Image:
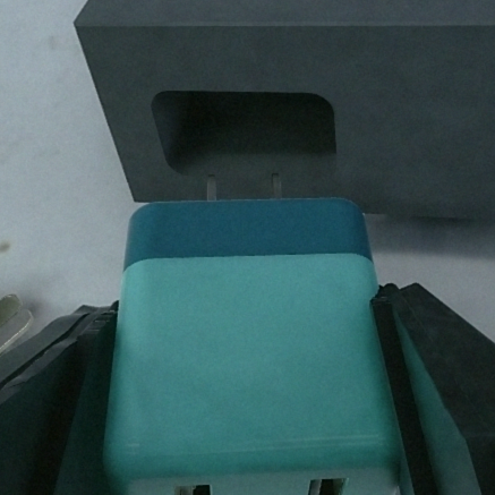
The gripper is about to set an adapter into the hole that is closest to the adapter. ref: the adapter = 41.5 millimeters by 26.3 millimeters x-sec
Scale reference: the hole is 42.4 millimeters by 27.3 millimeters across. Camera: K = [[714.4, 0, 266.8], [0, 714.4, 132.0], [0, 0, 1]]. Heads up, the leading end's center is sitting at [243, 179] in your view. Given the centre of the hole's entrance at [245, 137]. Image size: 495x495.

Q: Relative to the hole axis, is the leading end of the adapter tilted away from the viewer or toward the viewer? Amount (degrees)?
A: Away, 3 deg
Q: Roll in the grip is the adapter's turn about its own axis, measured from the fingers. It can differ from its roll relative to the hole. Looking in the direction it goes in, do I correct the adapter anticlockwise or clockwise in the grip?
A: anticlockwise
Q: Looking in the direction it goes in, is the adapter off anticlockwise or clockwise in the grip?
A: clockwise
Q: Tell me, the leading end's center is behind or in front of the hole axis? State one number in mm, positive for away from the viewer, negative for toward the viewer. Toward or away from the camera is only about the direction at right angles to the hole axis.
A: -9.7
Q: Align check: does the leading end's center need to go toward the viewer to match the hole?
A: No
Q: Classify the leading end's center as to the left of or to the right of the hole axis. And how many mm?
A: Right, 2.0 mm
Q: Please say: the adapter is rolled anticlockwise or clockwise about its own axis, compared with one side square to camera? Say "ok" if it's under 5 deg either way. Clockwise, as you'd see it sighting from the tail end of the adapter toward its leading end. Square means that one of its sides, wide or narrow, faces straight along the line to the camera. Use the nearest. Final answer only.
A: ok
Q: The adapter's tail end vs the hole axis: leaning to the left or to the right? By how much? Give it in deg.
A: Right, 13 deg
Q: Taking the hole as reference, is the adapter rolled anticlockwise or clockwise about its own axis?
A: Clockwise
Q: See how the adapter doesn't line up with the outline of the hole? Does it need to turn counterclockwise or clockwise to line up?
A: counterclockwise
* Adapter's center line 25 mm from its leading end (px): [248, 281]
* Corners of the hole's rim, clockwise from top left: [146, 90], [332, 93], [338, 182], [170, 175]
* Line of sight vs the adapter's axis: 46 deg
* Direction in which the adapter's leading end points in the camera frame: [-0.06, -0.67, 0.74]
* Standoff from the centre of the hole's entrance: 22.0 mm
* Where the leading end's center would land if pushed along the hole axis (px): [261, 109]
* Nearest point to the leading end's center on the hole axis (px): [225, 207]
